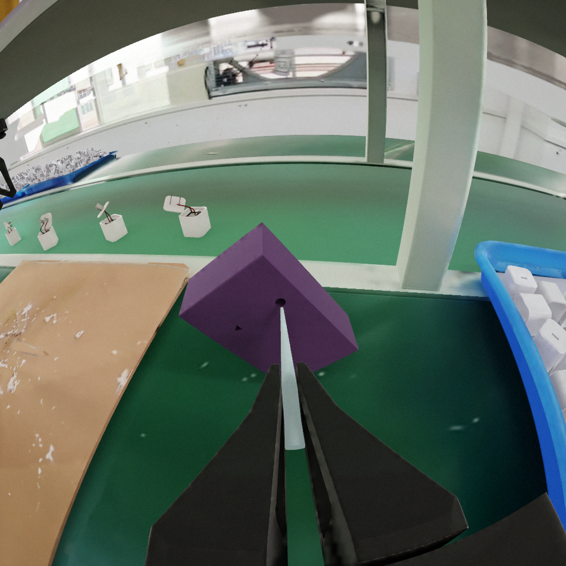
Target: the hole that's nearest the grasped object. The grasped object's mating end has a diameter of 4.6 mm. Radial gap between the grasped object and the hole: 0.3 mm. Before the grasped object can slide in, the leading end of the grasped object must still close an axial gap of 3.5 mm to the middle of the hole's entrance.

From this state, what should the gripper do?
Swing the grasped object's tail end 6.7° nearer to the camera, pivoting on its leading end. Then push it straight in.
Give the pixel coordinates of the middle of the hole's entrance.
(280, 302)
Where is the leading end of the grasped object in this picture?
(281, 308)
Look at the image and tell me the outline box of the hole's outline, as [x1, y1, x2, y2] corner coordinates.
[275, 298, 285, 306]
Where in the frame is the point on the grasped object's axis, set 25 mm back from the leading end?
(286, 353)
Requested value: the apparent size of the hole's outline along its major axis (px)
11 px
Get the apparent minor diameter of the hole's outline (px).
8 px
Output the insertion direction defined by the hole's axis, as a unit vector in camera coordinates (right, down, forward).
[-0.07, -0.63, 0.77]
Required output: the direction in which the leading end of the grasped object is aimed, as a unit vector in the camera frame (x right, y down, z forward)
[-0.07, -0.71, 0.70]
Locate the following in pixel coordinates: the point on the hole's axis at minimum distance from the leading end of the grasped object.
(280, 307)
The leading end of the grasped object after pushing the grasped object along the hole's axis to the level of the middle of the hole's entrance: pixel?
(281, 303)
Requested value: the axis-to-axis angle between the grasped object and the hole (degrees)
6.7°
